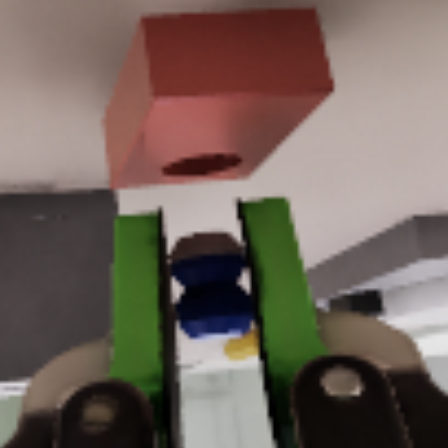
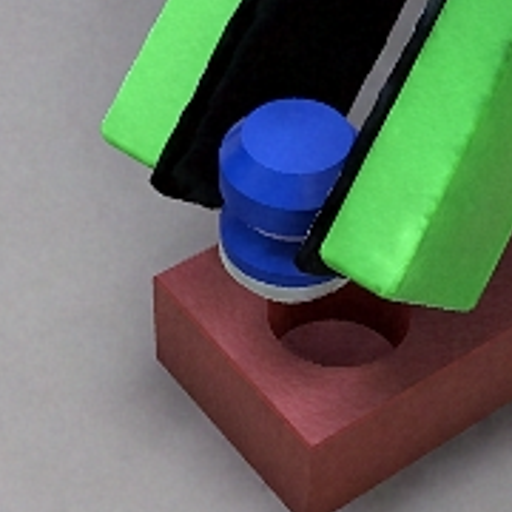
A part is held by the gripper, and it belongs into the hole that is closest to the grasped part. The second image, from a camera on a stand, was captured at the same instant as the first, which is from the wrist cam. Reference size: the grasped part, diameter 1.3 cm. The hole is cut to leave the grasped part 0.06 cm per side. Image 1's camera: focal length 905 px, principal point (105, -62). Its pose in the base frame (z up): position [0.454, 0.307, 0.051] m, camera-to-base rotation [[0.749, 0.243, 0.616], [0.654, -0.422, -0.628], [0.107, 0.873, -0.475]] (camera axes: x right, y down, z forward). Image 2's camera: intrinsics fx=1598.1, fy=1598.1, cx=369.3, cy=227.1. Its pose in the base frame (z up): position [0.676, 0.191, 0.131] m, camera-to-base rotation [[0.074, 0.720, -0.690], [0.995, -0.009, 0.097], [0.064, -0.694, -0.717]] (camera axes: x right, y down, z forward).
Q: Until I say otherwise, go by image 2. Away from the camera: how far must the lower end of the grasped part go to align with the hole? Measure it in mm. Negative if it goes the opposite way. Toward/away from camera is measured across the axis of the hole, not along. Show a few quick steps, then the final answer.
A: Image 2: leading end at (290, 264), hole at (339, 311)
Image 1: leading end at (203, 236), hole at (201, 166)
Let g be the gap along the axis, d the offset away from image 2's camera, and s the offset to the right in image 2
s ≈ -4.8 mm
In image 2 it looks 3.9 mm out along the axis: 0.66 g + 0.75 d + 0.02 s = 3.9
In image 1 it looks 11.8 mm out along the axis: 0.97 g - 0.19 d - 0.14 s = 11.8
Solving: g = 10.7 mm, d = -4.1 mm
Final answer: 4.1
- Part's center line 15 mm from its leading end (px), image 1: (218, 330)
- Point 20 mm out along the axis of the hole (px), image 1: (220, 288)
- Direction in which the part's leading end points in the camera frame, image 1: [-0.11, -0.87, 0.48]
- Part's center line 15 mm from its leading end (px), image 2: (296, 143)
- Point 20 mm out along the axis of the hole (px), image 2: (350, 163)
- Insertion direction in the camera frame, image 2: [-0.06, 0.69, 0.72]
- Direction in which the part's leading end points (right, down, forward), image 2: [-0.07, 0.70, 0.71]
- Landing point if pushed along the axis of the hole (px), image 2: (287, 339)
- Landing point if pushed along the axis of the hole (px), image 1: (194, 175)
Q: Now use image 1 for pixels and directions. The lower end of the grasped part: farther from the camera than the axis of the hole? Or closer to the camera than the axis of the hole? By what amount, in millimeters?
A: Farther, 6.1 mm
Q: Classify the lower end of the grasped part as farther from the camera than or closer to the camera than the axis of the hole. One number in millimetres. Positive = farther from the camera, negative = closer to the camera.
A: 6.1
